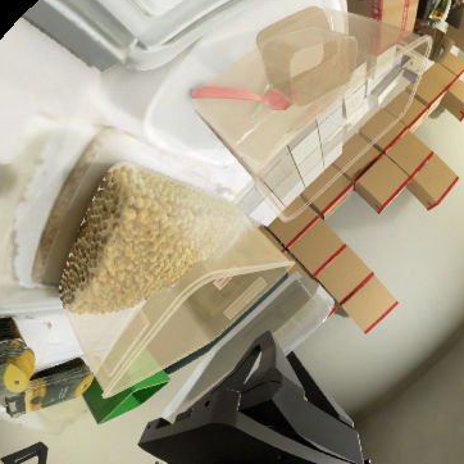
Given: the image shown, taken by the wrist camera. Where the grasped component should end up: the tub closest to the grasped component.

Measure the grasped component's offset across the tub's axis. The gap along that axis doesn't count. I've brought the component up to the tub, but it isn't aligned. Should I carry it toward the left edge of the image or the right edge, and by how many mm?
The left edge, 24 mm
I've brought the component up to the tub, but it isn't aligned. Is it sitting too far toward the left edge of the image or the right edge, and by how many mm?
The right edge, 24 mm
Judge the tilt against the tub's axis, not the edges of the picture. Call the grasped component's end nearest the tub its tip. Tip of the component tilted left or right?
Left
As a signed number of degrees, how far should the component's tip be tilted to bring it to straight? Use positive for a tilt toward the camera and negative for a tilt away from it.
-9°
